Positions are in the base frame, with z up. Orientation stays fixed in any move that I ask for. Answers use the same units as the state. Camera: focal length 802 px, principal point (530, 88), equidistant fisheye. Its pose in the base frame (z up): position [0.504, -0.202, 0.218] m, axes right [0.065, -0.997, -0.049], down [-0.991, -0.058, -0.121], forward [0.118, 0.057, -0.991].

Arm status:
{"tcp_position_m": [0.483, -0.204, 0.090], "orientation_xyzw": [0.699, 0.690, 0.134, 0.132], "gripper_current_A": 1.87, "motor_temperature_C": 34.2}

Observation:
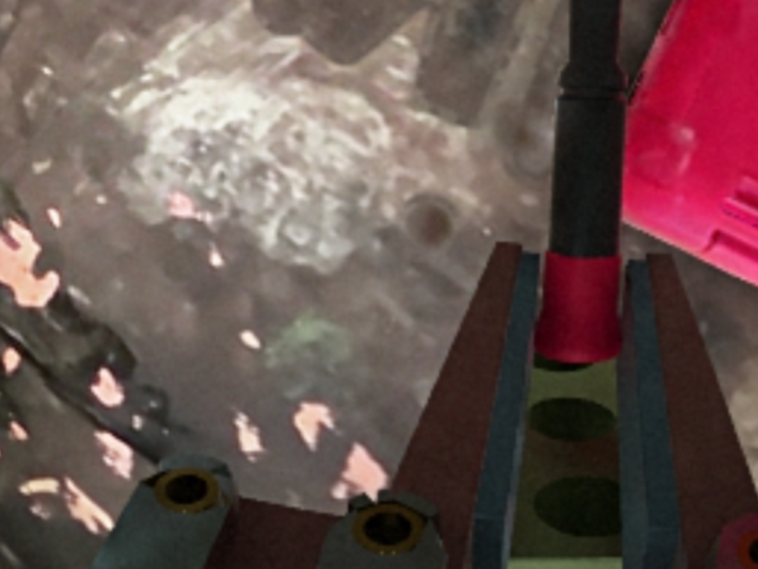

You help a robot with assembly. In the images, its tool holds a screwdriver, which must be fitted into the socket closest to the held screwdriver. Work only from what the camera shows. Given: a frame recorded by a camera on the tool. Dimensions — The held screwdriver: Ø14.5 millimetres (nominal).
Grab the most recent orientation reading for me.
[0.699, 0.690, 0.134, 0.132]
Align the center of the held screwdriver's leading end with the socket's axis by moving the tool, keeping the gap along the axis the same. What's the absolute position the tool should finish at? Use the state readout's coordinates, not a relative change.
[0.485, -0.204, 0.083]
